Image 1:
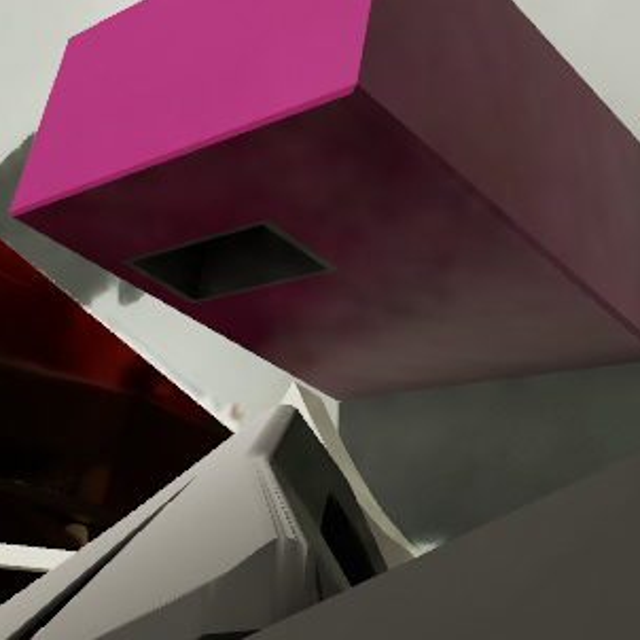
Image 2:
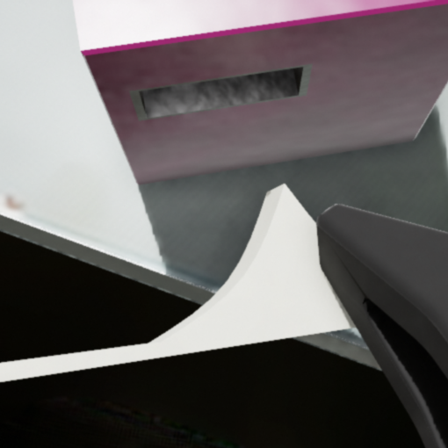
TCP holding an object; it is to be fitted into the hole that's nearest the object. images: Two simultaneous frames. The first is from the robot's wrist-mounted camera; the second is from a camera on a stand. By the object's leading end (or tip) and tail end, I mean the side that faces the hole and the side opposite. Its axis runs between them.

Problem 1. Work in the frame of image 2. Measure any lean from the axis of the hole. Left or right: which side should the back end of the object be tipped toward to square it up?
Right
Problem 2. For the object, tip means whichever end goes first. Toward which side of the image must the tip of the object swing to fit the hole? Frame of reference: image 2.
Left
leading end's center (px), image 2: (276,187)
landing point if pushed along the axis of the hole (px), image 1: (324,297)
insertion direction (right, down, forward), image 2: [-0.19, -0.97, 0.16]
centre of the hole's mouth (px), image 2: (222,93)
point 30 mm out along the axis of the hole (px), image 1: (177,481)
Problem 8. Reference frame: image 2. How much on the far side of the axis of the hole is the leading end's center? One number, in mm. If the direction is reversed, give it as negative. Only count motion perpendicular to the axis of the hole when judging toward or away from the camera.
13.5
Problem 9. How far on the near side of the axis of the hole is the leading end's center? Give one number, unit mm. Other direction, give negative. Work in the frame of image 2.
-13.5
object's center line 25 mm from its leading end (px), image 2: (295,329)
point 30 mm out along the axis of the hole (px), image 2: (255,272)
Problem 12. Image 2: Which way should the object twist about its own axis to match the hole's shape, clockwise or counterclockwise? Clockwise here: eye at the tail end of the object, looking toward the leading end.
counterclockwise
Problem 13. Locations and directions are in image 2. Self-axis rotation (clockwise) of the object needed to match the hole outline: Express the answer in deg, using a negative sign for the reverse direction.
-17
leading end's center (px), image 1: (308,389)
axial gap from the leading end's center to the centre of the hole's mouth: 13.7 mm
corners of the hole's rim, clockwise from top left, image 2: (138,91), (303,66), (298,95), (146,118)
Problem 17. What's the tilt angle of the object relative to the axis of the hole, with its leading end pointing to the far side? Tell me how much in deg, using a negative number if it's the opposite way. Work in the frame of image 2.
-6
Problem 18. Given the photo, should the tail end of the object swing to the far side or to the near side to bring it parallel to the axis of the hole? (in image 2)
near side
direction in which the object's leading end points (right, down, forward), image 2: [-0.14, -0.99, 0.05]
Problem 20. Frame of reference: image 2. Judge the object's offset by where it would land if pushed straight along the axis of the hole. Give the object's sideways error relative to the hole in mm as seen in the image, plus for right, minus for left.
+6.0 mm
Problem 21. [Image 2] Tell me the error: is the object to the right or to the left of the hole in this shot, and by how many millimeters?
To the right, 6.0 millimeters
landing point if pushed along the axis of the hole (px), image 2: (262,113)
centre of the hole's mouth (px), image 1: (225,265)
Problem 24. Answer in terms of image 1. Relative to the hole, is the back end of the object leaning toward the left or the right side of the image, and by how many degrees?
Toward the right side, 3 degrees
